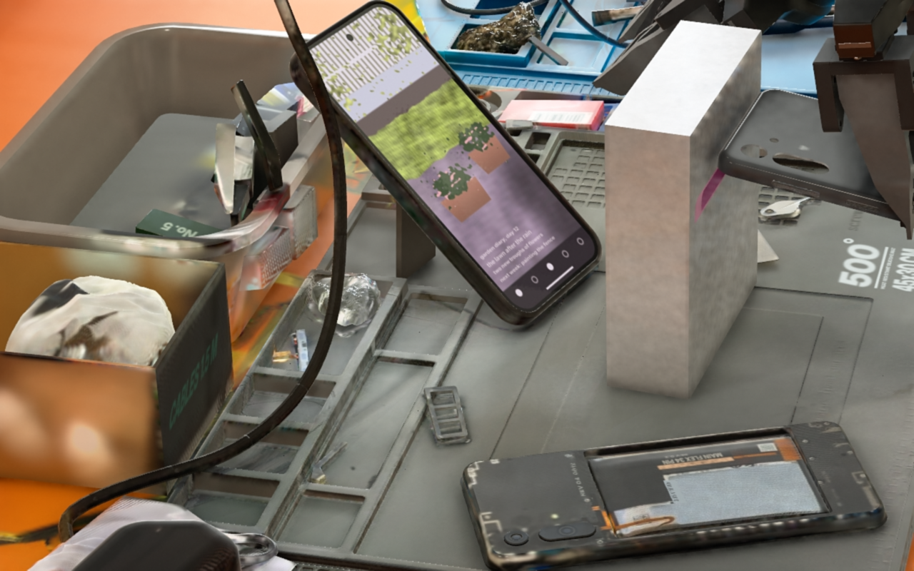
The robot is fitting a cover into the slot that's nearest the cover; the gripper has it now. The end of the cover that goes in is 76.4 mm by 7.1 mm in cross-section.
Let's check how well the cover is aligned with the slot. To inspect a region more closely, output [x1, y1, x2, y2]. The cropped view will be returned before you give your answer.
[644, 0, 914, 270]
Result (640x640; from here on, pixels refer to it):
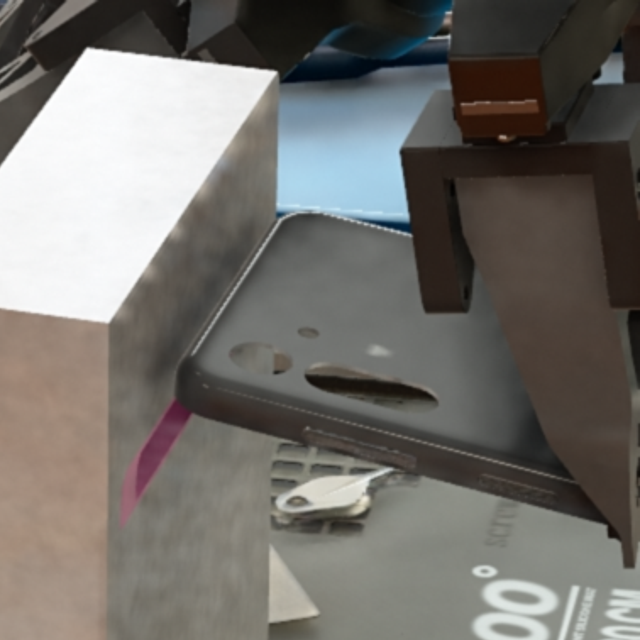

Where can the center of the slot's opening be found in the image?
(196, 385)

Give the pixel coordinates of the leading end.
(222, 299)

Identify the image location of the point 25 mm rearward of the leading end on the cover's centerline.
(353, 334)

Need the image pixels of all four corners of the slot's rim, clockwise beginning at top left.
(255, 274), (254, 314), (136, 501), (136, 459)

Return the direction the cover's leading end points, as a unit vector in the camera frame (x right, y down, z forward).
[-0.93, -0.26, 0.26]

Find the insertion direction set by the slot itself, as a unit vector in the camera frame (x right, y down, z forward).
[-0.93, -0.15, 0.32]

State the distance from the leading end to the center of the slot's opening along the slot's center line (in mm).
2.4

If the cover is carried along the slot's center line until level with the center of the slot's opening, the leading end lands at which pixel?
(209, 297)

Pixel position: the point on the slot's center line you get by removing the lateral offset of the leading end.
(209, 387)

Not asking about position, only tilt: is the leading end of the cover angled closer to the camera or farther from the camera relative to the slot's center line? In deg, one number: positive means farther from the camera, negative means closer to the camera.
-3

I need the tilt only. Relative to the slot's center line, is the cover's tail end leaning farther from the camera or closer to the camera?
Farther

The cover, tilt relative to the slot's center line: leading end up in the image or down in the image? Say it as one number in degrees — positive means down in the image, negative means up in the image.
-7
